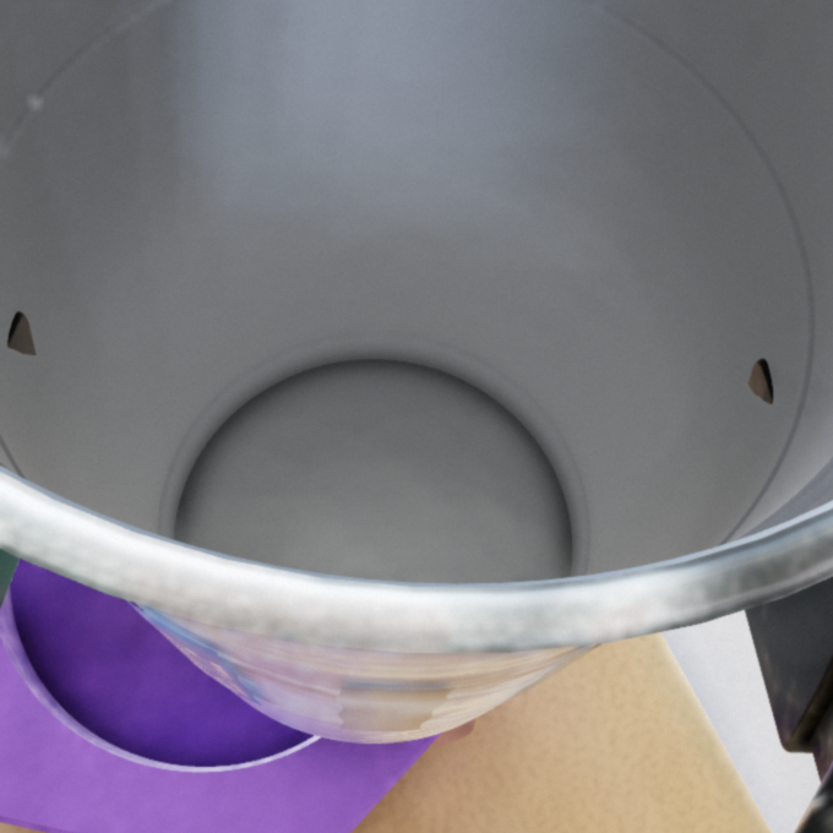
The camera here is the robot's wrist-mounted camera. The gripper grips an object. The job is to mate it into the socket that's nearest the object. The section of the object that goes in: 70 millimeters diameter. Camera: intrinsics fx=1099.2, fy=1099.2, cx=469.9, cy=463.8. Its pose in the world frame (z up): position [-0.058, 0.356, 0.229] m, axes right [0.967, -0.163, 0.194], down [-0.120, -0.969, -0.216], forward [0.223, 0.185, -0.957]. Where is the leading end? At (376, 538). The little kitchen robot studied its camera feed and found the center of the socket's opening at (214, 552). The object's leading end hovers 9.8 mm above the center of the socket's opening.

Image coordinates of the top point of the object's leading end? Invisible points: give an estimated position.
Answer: (379, 360)
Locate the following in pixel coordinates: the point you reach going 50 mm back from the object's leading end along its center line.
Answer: (388, 404)
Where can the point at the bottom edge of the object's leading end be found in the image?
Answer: (373, 744)
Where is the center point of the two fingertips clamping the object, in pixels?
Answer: (399, 346)
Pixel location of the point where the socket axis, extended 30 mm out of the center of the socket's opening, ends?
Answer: (208, 522)
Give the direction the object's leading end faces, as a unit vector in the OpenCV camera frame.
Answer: [-0.11, 0.39, 0.91]
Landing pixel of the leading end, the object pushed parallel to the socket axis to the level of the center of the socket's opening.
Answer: (370, 547)
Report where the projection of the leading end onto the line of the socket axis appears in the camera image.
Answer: (212, 543)
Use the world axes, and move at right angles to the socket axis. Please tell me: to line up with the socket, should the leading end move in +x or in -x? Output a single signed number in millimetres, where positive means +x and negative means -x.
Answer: -26
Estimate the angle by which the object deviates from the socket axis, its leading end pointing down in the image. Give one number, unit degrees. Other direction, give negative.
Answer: 11
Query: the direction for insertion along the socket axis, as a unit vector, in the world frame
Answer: [0.00, 0.00, -1.00]
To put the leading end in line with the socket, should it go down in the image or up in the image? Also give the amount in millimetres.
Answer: Down, 2 mm
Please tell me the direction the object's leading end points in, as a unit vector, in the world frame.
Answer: [0.05, -0.19, -0.98]
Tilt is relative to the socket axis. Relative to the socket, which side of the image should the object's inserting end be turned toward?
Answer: Left
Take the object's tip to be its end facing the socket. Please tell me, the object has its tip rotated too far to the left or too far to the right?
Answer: Too far to the right.
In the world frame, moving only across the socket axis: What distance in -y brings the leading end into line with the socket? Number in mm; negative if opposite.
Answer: -3
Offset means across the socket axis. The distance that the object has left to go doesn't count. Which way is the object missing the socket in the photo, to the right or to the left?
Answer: It's missing it to the right.
